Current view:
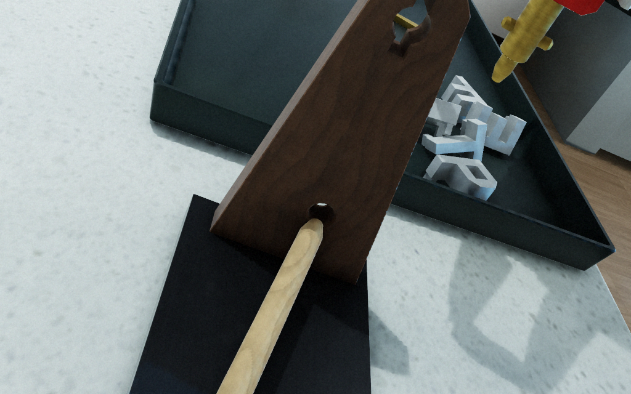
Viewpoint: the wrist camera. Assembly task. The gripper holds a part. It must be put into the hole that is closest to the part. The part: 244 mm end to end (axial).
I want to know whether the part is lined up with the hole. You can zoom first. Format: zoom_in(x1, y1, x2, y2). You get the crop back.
zoom_in(270, 190, 370, 290)
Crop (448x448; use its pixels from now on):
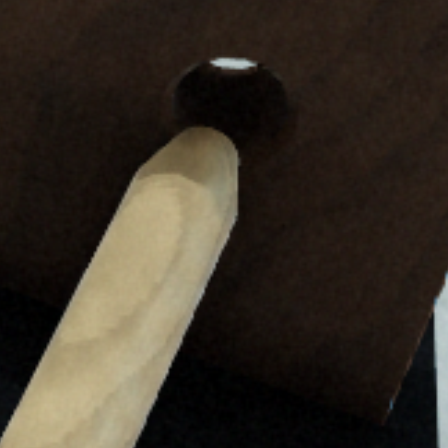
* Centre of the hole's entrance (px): (230, 111)
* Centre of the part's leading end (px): (205, 154)
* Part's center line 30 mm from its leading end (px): (84, 407)
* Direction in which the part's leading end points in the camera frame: [0.27, -0.52, 0.81]
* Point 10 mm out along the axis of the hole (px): (225, 197)
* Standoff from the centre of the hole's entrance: 2.0 mm
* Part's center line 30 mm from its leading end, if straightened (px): (187, 440)
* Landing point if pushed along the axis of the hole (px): (206, 137)

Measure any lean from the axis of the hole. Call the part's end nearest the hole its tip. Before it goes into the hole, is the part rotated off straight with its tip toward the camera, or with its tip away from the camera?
It's rotated with its tip away from the camera.

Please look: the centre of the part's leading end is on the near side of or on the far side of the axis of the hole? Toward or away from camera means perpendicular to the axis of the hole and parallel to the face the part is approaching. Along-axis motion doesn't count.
Far side

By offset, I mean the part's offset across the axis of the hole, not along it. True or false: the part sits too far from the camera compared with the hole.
True
